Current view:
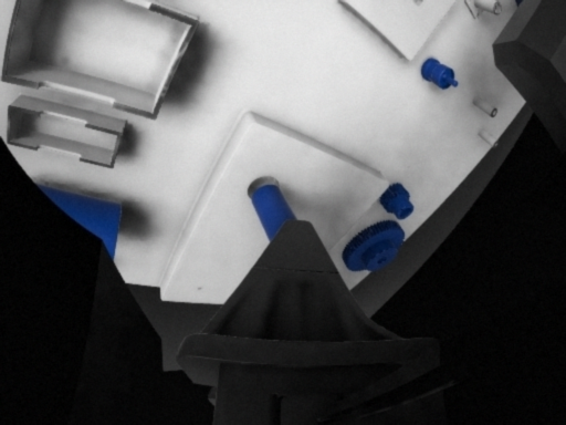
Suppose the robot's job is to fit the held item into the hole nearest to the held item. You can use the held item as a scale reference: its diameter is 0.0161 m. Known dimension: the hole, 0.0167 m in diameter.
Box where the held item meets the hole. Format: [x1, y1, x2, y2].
[220, 130, 340, 250]
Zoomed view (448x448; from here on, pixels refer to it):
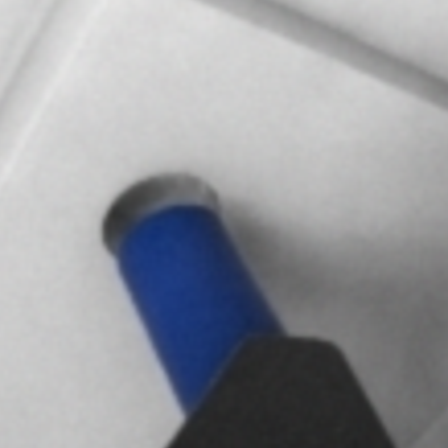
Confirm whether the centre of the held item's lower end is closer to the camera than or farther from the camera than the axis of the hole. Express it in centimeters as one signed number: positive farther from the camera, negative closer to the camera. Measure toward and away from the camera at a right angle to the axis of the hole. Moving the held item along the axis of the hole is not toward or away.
0.3
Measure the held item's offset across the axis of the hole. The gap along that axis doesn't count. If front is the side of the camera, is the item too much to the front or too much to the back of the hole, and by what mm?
Too much to the back, 3 mm.
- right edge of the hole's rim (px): (219, 200)
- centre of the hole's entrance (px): (162, 223)
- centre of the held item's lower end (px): (171, 247)
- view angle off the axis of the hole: 44°
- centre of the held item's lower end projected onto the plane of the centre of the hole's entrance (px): (167, 237)
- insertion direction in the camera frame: [-0.31, -0.70, 0.65]
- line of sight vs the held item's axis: 46°
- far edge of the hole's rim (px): (178, 262)
